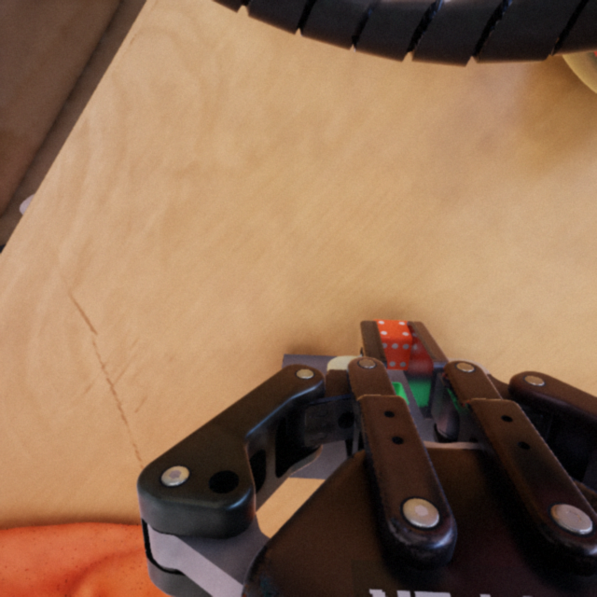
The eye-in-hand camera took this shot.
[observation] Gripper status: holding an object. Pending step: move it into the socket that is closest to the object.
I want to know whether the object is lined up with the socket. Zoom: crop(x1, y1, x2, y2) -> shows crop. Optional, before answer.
crop(320, 290, 460, 430)
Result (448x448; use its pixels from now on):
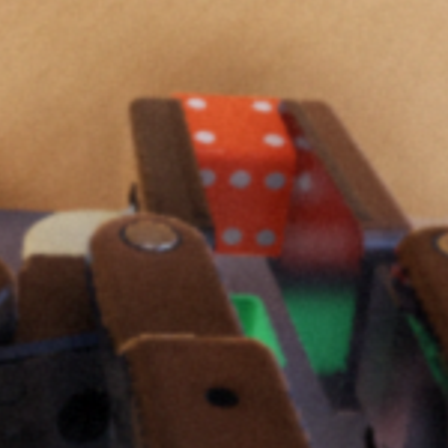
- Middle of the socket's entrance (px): [205, 327]
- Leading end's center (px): [220, 224]
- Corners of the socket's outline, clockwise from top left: [136, 292], [255, 298], [280, 365], [150, 359]
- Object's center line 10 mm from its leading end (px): [229, 158]
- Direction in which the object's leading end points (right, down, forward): [-0.02, 0.90, 0.44]
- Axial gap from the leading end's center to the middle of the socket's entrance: 12.6 mm
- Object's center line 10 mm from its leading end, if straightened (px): [228, 153]
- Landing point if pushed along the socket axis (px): [210, 310]
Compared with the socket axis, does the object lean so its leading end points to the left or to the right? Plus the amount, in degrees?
1° left
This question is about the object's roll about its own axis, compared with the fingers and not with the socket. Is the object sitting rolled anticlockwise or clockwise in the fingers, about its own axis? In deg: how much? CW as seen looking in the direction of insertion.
1° clockwise
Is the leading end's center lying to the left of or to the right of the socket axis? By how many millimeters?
0.4 mm right
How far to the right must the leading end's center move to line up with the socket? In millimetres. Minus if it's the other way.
-0.4
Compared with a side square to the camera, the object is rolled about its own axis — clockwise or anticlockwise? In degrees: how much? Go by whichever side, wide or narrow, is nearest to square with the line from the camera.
12° anticlockwise
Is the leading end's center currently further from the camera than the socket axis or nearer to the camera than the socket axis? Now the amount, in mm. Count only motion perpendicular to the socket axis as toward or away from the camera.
4.5 mm further
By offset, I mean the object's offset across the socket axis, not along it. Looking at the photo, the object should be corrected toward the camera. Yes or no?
Yes
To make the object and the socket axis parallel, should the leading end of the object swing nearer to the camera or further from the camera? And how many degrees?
7° nearer
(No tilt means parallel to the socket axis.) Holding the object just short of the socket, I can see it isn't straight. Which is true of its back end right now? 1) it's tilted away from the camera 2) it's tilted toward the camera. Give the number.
2
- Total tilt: 7°
